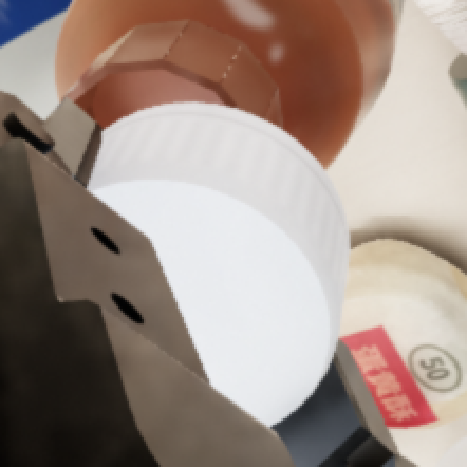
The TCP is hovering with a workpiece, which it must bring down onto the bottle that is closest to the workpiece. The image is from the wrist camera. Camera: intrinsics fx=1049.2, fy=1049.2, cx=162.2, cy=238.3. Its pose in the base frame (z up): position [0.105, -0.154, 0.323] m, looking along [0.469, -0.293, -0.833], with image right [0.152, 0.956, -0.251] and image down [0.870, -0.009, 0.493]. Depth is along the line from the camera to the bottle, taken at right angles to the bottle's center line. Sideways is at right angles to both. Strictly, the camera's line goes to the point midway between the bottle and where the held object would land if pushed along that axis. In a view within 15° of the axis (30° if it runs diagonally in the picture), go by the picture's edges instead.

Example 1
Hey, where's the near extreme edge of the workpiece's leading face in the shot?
(267, 115)
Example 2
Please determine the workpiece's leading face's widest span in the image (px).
291 px
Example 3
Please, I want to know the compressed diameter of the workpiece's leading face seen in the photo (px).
248 px
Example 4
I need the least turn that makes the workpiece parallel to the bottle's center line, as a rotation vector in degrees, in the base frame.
[2, 0, 0]
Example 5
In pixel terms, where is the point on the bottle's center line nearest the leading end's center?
(125, 216)
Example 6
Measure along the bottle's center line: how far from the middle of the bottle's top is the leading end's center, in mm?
15.5 mm
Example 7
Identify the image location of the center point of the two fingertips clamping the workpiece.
(156, 288)
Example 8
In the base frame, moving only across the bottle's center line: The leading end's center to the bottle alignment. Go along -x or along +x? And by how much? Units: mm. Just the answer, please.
-x, 2.8 mm
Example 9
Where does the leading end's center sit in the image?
(203, 233)
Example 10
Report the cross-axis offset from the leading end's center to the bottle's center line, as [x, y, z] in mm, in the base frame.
[-2.8, -10.4, 0.0]
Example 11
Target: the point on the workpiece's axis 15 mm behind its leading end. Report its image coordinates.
(180, 294)
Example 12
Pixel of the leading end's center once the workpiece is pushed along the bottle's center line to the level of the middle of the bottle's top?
(226, 181)
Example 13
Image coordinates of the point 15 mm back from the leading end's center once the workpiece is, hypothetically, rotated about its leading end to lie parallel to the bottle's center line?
(175, 294)
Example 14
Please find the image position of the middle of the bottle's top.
(154, 165)
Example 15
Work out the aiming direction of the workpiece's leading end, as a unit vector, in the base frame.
[0.00, -0.04, -1.00]
